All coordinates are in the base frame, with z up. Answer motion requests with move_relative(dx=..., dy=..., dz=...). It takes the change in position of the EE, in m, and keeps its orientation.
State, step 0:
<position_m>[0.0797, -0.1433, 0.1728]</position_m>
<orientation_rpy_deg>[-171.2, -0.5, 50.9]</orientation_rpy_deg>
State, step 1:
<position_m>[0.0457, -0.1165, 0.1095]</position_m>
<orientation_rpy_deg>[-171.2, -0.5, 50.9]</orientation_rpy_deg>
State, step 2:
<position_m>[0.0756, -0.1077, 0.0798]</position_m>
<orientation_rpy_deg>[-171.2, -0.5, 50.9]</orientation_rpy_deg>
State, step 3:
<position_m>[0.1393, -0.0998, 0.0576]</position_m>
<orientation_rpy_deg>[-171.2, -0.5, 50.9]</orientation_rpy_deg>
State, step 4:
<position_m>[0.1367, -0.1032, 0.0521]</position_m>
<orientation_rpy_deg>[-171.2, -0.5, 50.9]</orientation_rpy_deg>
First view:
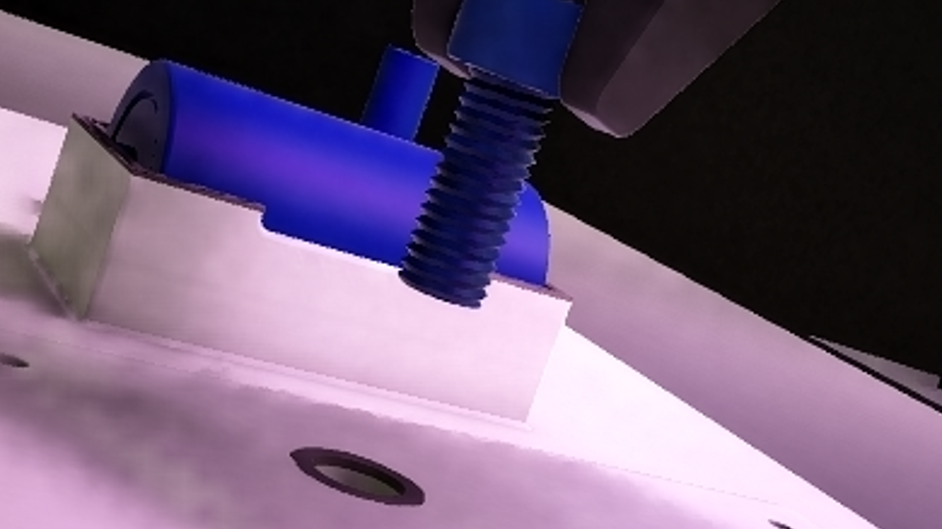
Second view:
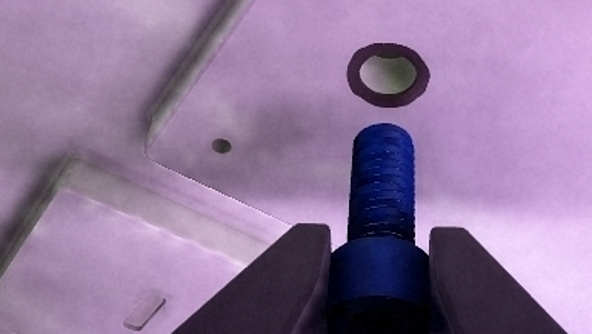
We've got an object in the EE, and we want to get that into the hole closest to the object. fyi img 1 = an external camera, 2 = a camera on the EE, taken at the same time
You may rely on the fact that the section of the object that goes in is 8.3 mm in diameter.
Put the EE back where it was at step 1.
move_relative(dx=-0.0910, dy=-0.0133, dz=0.0574)
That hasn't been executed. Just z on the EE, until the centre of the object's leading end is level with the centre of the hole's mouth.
move_relative(dx=0.0000, dy=0.0000, dz=-0.0179)
